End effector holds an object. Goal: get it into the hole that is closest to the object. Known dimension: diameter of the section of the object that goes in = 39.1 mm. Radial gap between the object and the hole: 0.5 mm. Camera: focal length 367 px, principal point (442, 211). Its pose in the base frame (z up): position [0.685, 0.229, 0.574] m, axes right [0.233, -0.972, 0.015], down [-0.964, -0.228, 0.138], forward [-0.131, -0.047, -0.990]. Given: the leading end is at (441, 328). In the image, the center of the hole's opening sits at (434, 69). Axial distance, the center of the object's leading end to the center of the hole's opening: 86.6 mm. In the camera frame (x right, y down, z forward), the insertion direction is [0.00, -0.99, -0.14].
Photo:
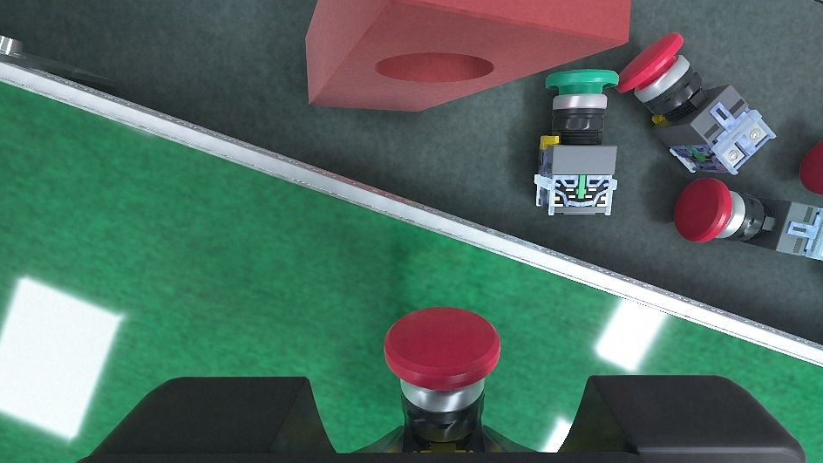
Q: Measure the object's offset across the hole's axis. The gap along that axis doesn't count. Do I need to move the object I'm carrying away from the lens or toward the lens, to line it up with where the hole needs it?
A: I need to move it away from the lens.
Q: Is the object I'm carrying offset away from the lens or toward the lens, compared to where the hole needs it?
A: It's offset toward the lens.
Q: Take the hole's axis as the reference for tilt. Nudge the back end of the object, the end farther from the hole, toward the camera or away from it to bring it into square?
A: Toward the camera
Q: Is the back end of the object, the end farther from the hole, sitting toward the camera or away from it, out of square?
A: Away from it
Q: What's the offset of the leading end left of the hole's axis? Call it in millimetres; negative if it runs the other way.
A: -1.9
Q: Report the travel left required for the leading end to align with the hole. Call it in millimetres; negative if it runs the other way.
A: 1.9
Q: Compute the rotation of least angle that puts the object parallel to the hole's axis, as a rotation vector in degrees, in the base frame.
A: [-2, 6, 0]
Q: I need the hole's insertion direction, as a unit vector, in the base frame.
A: [0.97, 0.24, 0.00]
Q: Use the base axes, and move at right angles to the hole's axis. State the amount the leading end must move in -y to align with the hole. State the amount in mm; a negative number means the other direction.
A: -1.8
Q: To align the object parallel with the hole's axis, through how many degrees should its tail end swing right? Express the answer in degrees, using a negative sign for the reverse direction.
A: 0
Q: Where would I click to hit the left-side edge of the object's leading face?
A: (389, 329)
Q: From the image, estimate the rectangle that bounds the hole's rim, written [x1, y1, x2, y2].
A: [374, 52, 494, 82]
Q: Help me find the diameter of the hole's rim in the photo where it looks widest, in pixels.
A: 120 px
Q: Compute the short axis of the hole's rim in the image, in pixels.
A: 30 px
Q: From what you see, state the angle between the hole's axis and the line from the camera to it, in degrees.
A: 77°
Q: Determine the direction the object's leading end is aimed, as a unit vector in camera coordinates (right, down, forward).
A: [-0.01, -0.97, -0.25]
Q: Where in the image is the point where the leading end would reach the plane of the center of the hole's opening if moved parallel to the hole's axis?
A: (440, 59)
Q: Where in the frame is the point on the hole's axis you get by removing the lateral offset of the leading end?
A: (436, 313)
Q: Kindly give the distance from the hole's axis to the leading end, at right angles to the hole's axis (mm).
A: 12.9 mm
